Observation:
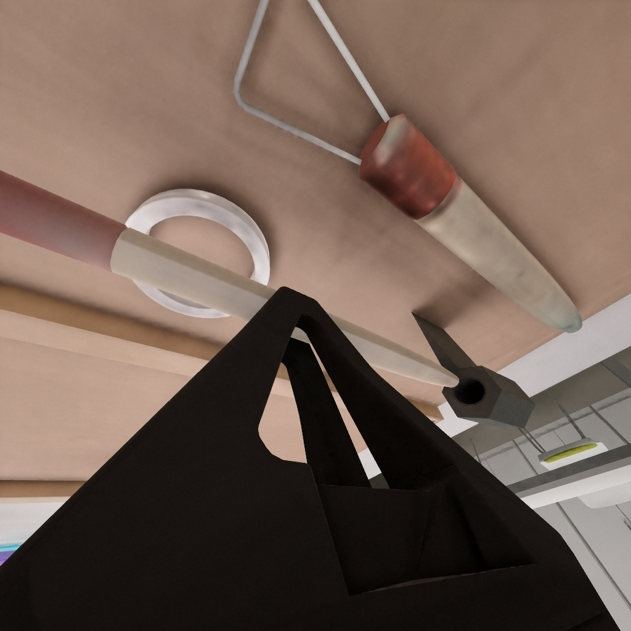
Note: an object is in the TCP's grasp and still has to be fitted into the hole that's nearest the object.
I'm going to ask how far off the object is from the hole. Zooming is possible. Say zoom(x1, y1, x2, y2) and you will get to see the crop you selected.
zoom(420, 310, 540, 430)
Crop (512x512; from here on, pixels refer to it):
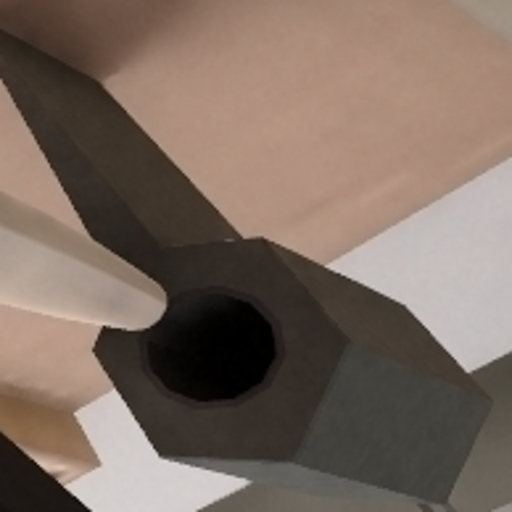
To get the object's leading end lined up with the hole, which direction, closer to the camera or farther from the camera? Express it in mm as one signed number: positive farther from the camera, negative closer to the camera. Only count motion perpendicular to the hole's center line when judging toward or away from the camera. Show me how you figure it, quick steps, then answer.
Leading end at (143, 306), hole at (208, 347)
Gap along the axis ≈ 2.9 mm
Pushed straight in, it lands at (156, 311)
Its miss has a component of 60.6 px farther from the camera
Scale that way ≈ 8.69 px/mm
Offset = 60.6 / 8.69 = 7.0 mm
Answer: -7.0
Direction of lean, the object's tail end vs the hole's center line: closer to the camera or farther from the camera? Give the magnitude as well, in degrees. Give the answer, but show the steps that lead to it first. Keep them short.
Leading end at (143, 306)
20 mm back along its center line: (40, 266)
If it were straight, that would be at (49, 271)
The difference has a component of 9.6 px farther from the camera
At about 8.16 px/mm, that's 9.6 / 8.16 = 1.2 mm
Its tail end leans asin(1.2 / 20) = 3° that way, so its leading end points closer to the camera
Answer: 3 degrees farther
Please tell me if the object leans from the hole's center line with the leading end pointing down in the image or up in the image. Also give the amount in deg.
1 degree down
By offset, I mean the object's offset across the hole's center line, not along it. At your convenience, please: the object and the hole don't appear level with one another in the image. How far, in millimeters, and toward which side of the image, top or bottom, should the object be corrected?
Toward the bottom, 1.9 mm
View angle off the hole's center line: 27 degrees
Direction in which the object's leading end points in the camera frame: [0.83, 0.35, 0.43]
